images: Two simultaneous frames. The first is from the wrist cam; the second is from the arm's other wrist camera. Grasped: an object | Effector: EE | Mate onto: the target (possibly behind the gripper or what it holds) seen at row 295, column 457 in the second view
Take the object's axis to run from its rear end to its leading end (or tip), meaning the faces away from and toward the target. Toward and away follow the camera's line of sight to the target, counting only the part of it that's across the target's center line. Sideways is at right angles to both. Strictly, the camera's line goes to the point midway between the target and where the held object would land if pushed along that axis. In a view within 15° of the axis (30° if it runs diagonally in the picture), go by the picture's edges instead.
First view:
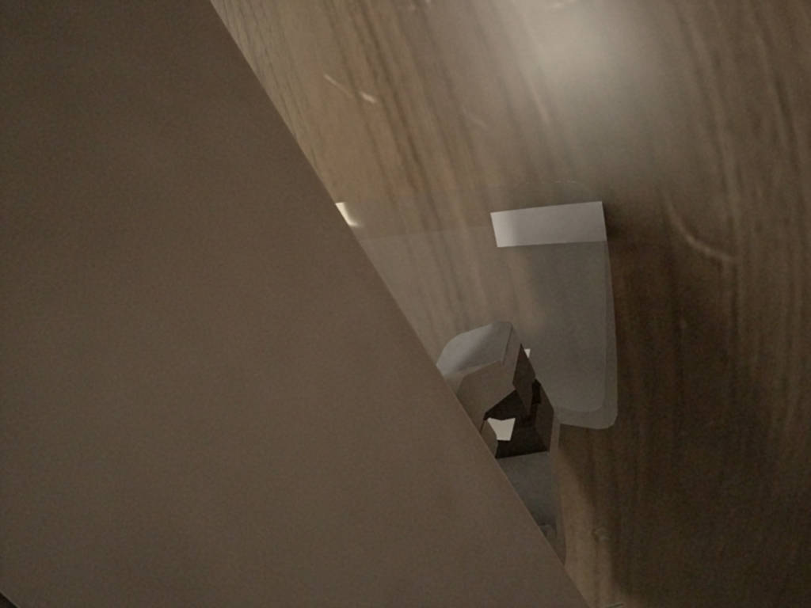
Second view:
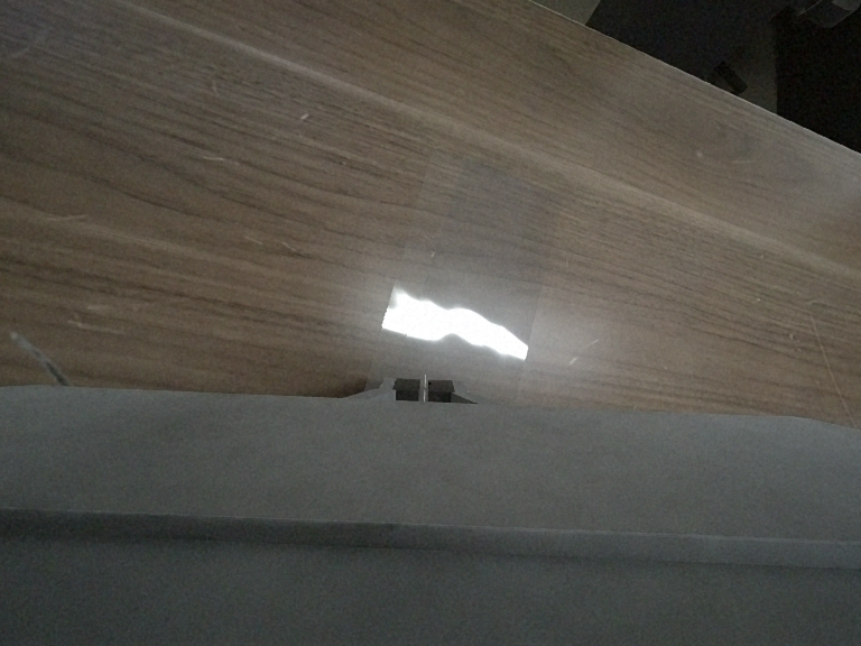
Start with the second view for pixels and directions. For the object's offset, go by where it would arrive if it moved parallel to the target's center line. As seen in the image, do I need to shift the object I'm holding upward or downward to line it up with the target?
upward

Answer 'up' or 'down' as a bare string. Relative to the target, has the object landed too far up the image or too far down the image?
down

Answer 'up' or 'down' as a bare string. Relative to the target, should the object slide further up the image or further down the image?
up

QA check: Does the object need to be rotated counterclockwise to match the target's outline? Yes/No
Yes

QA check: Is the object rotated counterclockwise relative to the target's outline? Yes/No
No

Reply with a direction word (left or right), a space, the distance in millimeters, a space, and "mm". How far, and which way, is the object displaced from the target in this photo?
right 11.9 mm

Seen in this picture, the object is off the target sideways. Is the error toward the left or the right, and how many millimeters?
Toward the right, 11.9 mm

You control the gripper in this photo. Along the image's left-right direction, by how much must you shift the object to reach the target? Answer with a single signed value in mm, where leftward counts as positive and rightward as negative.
+11.9 mm
